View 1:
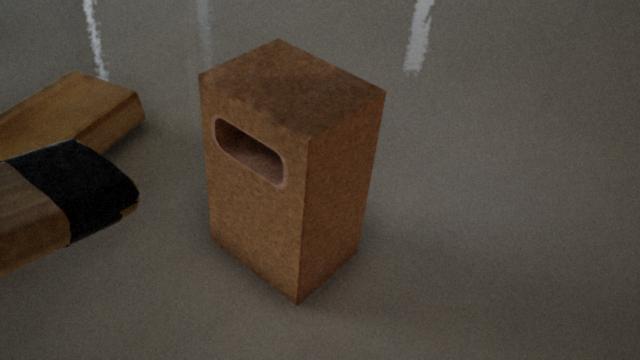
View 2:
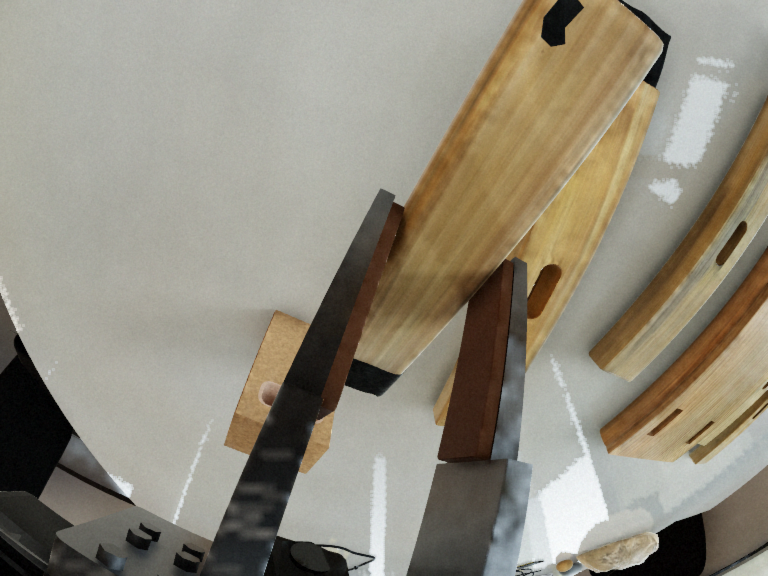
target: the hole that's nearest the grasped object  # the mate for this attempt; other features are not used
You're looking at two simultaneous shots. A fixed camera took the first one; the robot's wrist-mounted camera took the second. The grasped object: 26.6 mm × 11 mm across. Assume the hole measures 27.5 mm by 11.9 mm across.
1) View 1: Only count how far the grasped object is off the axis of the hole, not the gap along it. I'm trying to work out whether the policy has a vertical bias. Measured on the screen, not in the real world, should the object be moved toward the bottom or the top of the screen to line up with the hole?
Bottom
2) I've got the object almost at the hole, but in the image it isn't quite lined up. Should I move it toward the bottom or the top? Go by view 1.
bottom
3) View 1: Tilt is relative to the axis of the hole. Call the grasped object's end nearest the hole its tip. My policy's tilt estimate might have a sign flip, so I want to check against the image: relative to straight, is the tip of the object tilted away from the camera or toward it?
The tip is tilted away from the camera.
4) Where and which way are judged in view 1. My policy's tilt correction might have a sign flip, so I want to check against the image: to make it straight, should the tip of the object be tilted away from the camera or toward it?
The tip should be tilted toward the camera.
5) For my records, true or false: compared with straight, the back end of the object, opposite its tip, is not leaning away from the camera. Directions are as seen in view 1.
True
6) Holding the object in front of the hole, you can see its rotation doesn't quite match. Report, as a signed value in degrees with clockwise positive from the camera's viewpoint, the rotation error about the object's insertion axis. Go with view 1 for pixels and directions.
+3 degrees
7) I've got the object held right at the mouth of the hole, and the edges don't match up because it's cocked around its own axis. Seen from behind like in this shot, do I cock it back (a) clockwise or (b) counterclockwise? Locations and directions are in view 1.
b
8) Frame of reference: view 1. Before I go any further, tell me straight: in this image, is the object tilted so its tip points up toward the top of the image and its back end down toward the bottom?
No
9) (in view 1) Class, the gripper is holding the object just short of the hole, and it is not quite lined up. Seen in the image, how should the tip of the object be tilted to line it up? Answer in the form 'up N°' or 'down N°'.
up 5°
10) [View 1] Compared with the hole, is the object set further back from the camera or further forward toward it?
Further back
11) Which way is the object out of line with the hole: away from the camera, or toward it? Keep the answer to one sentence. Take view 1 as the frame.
It is out of line away from the camera.
